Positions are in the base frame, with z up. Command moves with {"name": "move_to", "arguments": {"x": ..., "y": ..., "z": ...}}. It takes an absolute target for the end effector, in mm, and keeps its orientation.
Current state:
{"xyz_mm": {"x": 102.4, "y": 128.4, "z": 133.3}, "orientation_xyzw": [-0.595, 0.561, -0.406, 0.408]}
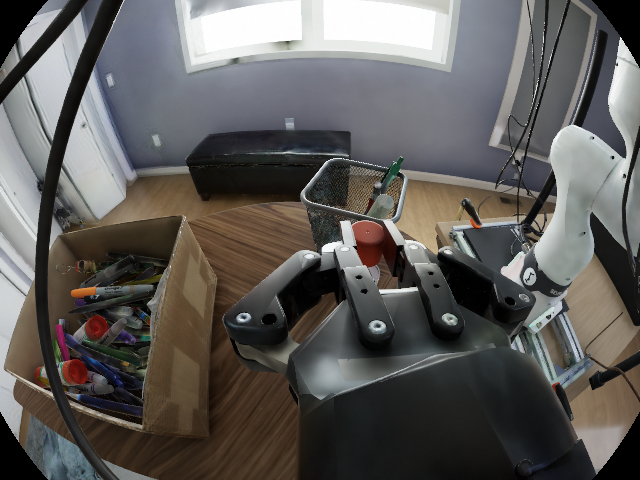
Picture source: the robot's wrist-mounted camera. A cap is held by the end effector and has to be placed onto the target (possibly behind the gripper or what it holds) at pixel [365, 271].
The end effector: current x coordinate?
102.4 mm
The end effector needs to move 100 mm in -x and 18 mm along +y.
{"name": "move_to", "arguments": {"x": 2.4, "y": 146.4, "z": 133.3}}
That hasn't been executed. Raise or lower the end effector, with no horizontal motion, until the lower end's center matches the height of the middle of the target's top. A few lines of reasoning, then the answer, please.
Now at {"x": 102.4, "y": 128.4, "z": 133.3}
Move by {"x": 0.0, "y": 0.0, "z": -20.1}
x: 102.4 + 0.0 = 102.4
y: 128.4 + 0.0 = 128.4
z: 133.3 - 20.1 = 113.2
Final answer: {"name": "move_to", "arguments": {"x": 102.4, "y": 128.4, "z": 113.2}}
